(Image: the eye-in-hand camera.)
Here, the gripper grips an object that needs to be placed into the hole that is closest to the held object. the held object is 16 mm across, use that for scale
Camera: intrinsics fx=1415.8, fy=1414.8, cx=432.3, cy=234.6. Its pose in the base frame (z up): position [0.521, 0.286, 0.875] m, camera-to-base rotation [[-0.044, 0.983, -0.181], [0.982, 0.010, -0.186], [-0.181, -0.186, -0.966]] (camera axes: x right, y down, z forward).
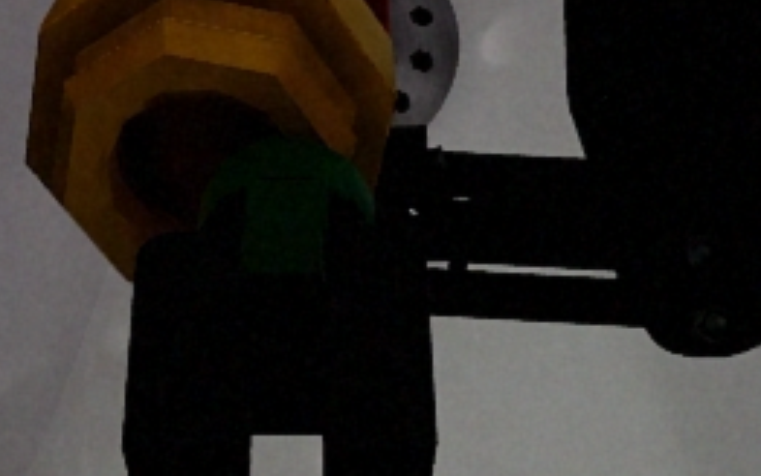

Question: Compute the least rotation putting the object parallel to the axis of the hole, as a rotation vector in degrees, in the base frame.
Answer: [1, 0, -1]

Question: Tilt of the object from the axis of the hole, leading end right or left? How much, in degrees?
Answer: left, 0.9°

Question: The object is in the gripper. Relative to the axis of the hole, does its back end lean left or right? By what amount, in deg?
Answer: right, 0.9°

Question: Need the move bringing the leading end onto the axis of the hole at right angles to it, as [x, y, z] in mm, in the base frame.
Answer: [-1.3, -7.8, 3.4]

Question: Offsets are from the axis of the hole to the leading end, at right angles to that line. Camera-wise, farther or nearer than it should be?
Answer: Farther

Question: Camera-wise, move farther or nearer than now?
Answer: Nearer

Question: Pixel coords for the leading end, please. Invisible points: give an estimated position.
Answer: (288, 204)

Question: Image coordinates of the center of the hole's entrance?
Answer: (199, 182)

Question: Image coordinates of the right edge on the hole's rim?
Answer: (293, 194)

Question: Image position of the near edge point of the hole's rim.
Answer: (210, 95)

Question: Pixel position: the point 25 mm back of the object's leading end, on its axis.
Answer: (284, 343)

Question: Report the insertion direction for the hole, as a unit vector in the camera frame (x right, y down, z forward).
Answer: [-0.06, -0.47, 0.88]

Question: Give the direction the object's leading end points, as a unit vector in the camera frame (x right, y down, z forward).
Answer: [-0.08, -0.46, 0.88]

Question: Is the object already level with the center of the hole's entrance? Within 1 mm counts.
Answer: yes

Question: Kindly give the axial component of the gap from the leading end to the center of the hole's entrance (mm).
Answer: 0 mm

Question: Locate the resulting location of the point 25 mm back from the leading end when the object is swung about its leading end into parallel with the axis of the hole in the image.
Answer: (278, 344)

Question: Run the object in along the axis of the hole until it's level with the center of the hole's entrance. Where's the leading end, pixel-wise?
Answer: (288, 203)
